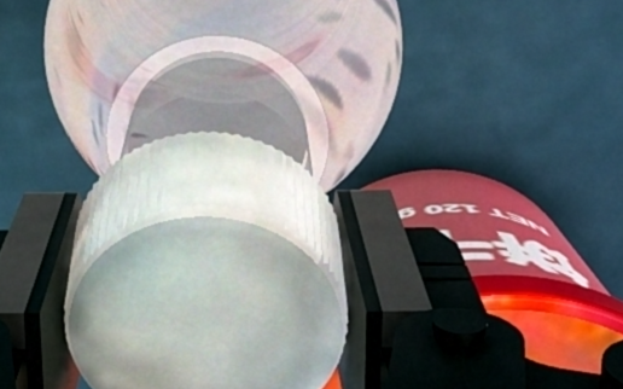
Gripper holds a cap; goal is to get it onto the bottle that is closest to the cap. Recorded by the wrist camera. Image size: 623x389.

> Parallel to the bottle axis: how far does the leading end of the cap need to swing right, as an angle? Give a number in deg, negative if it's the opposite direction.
1
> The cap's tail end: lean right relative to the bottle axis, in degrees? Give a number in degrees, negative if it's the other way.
1
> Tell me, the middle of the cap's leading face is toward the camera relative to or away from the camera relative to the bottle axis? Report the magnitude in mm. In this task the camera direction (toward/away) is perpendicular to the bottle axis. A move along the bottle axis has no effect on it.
away, 3.2 mm
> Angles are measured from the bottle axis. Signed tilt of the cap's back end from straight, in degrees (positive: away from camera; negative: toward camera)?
+11°
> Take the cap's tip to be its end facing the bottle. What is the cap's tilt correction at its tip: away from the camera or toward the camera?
The tip needs 11° away from the camera.
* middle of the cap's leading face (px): (207, 245)
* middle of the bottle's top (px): (216, 145)
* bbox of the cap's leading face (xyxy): [75, 129, 340, 351]
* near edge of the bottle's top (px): (223, 36)
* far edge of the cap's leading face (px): (200, 350)
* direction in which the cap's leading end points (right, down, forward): [0.03, -0.45, 0.89]
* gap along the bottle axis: 28.7 mm
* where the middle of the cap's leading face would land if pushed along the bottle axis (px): (212, 165)
